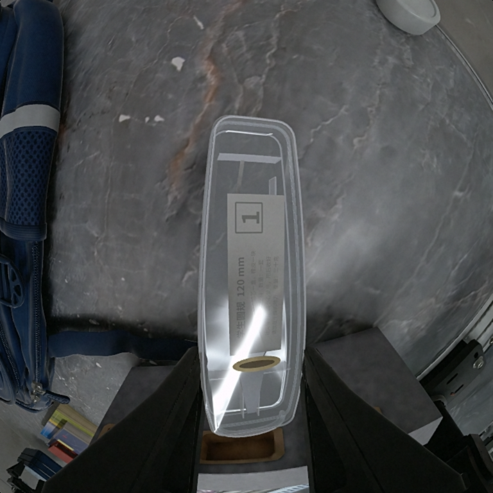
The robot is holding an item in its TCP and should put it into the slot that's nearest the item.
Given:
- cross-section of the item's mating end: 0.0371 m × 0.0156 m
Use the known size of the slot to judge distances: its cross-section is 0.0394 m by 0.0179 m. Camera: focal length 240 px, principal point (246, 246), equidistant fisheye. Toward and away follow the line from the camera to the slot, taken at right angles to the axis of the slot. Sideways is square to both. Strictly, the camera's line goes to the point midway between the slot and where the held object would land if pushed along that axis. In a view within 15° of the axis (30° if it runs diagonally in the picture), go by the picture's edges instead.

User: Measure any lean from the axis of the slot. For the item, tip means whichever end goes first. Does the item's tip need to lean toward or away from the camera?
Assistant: It needs to lean away from the camera.

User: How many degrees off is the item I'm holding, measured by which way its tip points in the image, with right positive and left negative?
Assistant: -16°

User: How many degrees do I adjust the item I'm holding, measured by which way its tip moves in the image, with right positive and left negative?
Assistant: 16°

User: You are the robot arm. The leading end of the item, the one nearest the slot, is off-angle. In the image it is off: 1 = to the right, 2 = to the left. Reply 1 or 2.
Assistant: 2

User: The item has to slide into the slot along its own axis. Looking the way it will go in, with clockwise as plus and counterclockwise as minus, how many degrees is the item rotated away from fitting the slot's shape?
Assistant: -15°

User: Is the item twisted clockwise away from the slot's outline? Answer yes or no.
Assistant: No

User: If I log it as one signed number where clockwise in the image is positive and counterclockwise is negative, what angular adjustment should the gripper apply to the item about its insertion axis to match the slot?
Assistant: 15°

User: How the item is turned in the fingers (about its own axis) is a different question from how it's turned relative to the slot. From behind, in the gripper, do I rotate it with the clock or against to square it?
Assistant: with

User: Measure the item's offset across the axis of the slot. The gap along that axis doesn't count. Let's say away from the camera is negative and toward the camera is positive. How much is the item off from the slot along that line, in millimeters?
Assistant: -1 mm

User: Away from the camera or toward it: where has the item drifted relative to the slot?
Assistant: Away from it

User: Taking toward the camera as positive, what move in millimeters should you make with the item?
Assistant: 1 mm

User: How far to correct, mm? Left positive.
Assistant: 10 mm
